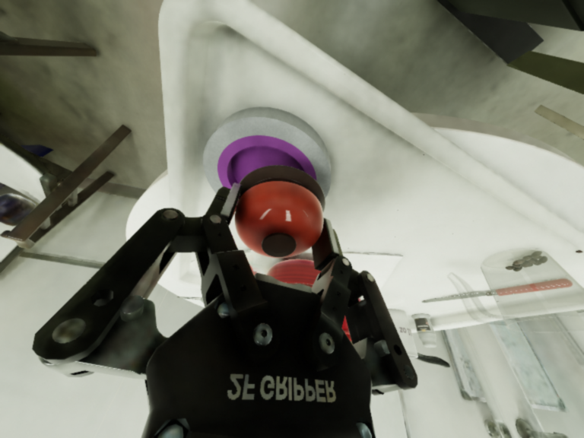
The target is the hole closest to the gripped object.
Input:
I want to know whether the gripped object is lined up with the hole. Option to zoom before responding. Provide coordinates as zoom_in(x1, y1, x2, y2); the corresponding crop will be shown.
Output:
zoom_in(220, 80, 430, 290)
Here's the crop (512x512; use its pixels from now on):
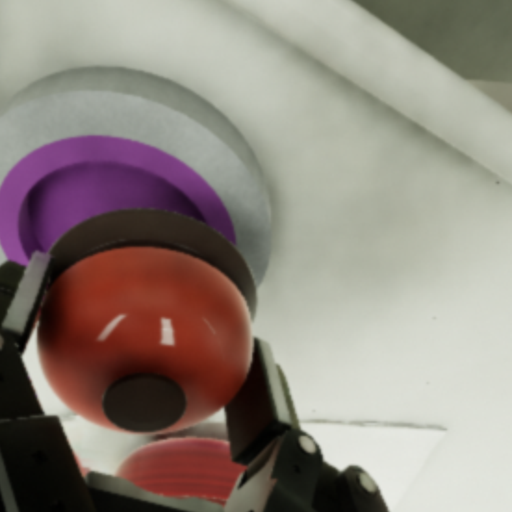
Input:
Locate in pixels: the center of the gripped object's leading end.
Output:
(147, 303)
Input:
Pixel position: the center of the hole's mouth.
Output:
(116, 251)
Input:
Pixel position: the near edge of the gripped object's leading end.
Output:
(172, 207)
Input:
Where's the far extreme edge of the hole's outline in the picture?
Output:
(105, 313)
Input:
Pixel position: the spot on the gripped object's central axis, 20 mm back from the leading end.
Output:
(144, 345)
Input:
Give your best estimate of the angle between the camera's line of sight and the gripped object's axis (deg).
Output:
40.0
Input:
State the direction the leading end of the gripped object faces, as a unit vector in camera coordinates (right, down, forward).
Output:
[0.00, -0.70, 0.72]
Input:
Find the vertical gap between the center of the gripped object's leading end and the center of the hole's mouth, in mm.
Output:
28.1
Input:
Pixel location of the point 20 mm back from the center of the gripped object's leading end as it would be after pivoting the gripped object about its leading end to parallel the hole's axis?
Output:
(139, 349)
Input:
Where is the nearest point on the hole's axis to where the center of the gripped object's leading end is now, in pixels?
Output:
(102, 305)
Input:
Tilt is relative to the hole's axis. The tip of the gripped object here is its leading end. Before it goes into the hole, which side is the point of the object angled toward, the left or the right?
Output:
It's angled toward the left.
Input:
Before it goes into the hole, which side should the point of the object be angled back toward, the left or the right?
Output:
It should be angled back toward the right.
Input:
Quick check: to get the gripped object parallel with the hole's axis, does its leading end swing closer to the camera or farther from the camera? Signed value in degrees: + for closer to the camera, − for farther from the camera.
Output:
7.3
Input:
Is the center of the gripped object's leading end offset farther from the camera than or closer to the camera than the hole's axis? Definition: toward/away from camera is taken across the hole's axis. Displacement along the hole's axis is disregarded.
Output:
closer
